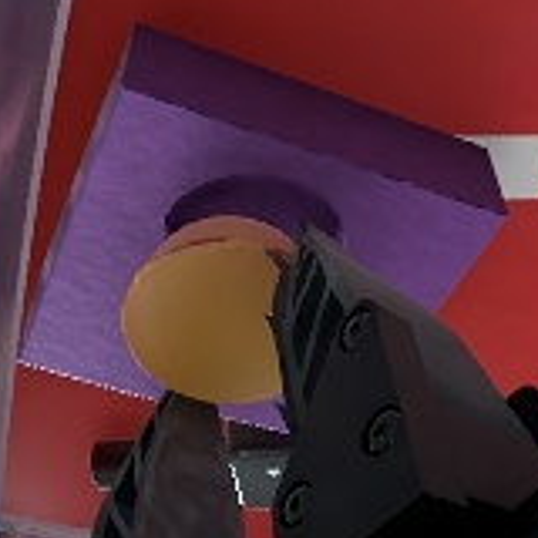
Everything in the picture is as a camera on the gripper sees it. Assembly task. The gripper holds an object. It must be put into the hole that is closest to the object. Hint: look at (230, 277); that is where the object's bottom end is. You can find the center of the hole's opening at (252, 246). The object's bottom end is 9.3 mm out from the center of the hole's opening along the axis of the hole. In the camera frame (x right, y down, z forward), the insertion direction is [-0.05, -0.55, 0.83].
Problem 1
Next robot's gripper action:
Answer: Swing the object's rear end 9 deg away from the camera, pivoting on its leading end. Move the object 4.4 mm right. Then guide it straight in.

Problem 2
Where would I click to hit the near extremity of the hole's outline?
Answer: (254, 173)

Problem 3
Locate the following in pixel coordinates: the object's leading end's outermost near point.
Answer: (231, 212)

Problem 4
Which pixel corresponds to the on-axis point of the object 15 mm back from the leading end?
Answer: (228, 323)

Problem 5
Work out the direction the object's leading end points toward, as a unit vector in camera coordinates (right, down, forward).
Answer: [-0.04, -0.41, 0.91]

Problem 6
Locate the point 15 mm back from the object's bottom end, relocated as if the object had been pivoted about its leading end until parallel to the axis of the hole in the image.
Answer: (229, 333)

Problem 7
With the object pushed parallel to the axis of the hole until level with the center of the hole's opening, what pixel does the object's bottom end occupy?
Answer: (231, 246)

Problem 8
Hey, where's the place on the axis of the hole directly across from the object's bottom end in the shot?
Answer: (252, 277)
